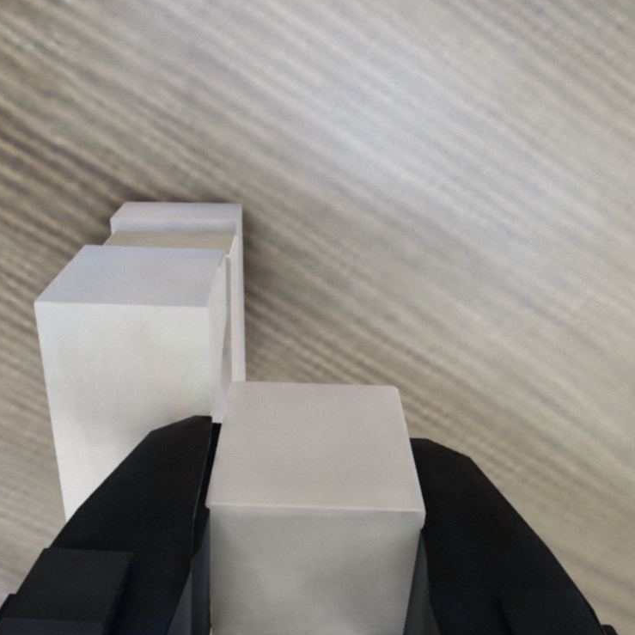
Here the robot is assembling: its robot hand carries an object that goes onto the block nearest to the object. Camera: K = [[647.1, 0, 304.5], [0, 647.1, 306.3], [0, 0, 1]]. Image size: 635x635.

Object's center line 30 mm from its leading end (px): (312, 584)
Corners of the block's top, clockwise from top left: (31, 301), (208, 307), (215, 575), (72, 571)
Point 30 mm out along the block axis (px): (85, 580)
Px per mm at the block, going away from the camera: 4.3
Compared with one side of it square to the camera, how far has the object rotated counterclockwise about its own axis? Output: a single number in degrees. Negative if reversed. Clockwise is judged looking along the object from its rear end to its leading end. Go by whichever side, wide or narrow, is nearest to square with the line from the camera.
-2
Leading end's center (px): (311, 449)
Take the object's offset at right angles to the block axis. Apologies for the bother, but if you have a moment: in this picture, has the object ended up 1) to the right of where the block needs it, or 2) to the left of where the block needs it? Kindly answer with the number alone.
1
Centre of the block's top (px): (133, 453)
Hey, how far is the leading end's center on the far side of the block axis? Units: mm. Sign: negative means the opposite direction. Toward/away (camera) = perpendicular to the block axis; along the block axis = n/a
-10.5
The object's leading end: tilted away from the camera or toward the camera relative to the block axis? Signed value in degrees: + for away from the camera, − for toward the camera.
-1
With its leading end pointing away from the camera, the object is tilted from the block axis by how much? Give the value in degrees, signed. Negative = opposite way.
-1
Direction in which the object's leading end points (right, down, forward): [0.00, -0.43, 0.90]
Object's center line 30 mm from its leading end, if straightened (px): (313, 582)
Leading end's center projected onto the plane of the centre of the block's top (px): (310, 435)
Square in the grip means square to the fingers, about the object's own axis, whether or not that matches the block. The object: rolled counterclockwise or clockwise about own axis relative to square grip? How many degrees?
Counterclockwise, 1°
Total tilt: 1°
